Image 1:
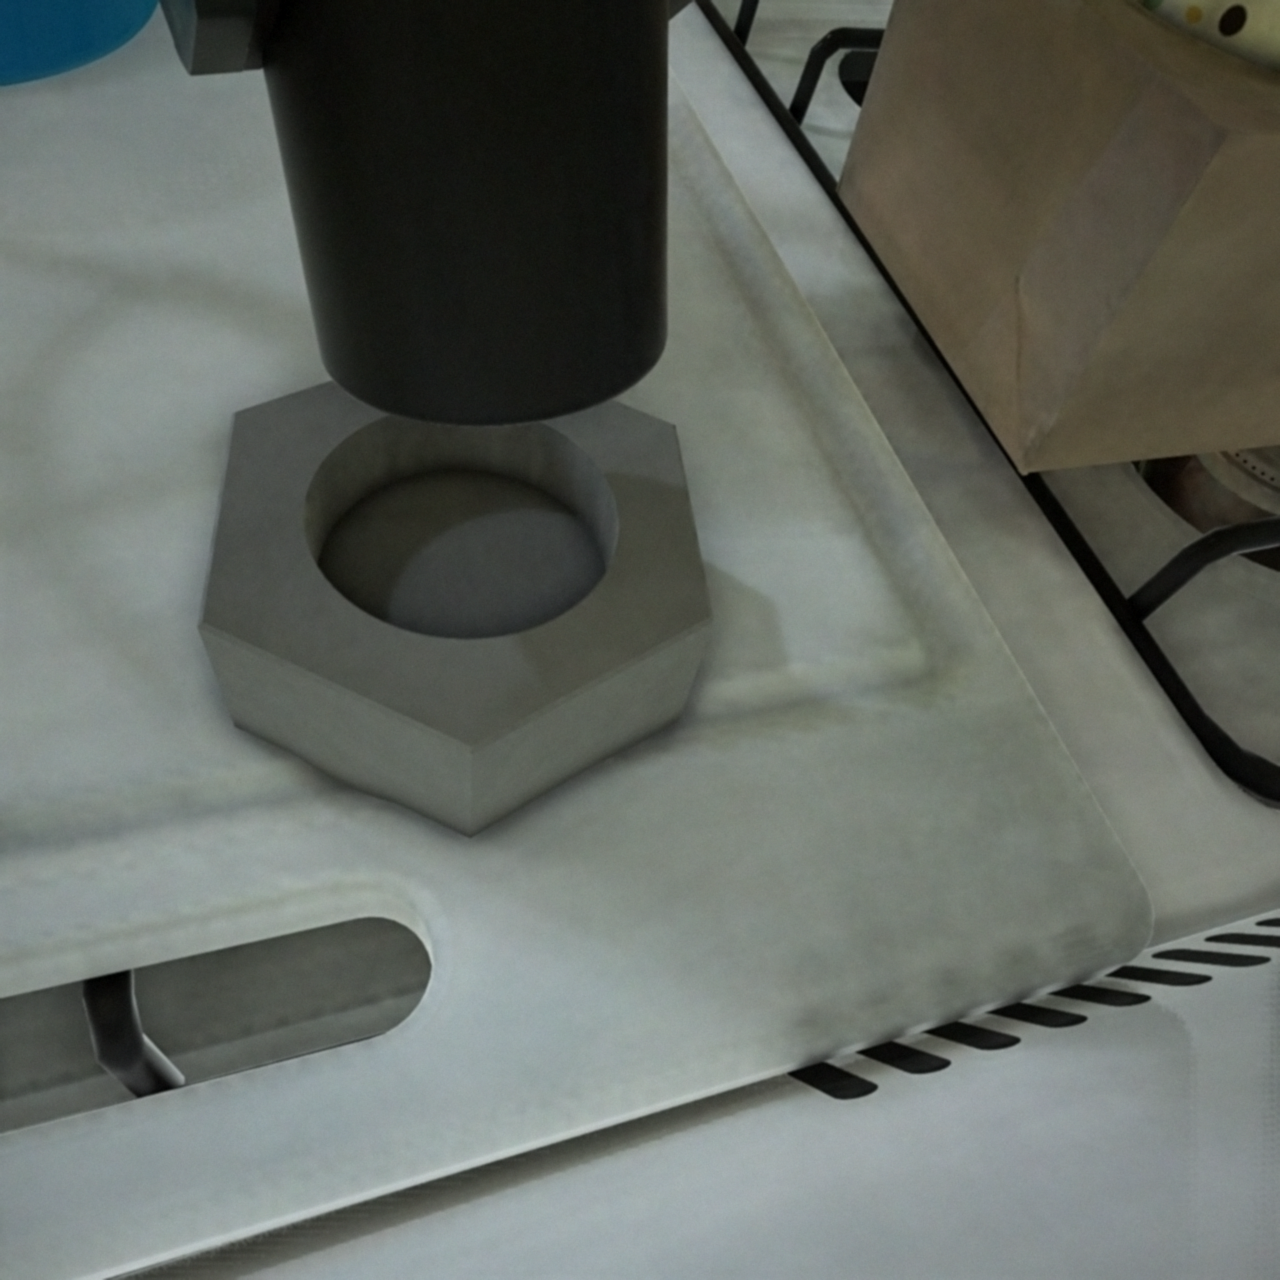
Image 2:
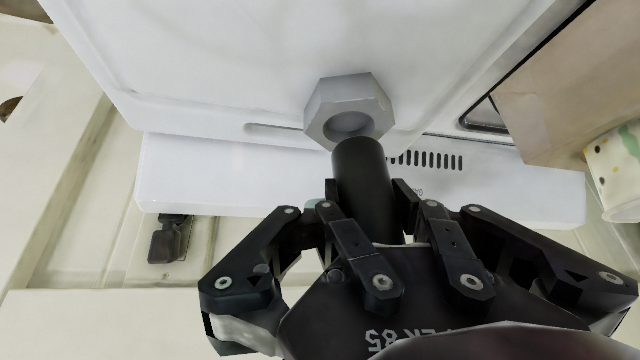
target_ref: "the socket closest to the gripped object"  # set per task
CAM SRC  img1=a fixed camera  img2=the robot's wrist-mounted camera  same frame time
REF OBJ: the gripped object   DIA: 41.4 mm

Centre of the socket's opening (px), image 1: [465, 511]
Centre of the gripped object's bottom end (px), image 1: [497, 349]
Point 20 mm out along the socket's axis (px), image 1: [465, 402]
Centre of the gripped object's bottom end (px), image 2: [356, 155]
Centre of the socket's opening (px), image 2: [348, 129]
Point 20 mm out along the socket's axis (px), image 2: [350, 149]
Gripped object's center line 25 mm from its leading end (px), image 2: [360, 179]
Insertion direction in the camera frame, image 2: [-0.02, -0.90, 0.43]
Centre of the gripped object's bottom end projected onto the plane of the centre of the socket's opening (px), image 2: [354, 128]
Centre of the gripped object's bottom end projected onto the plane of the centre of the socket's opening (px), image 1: [492, 497]
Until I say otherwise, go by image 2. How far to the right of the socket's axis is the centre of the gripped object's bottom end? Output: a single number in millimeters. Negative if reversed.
4.6
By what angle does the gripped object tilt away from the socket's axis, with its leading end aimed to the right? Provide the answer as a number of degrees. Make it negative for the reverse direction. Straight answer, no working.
-2
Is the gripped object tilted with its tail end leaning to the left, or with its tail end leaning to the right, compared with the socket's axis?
Right
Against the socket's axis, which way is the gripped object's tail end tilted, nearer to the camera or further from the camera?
Nearer
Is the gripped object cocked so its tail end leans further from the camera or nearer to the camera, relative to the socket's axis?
Nearer
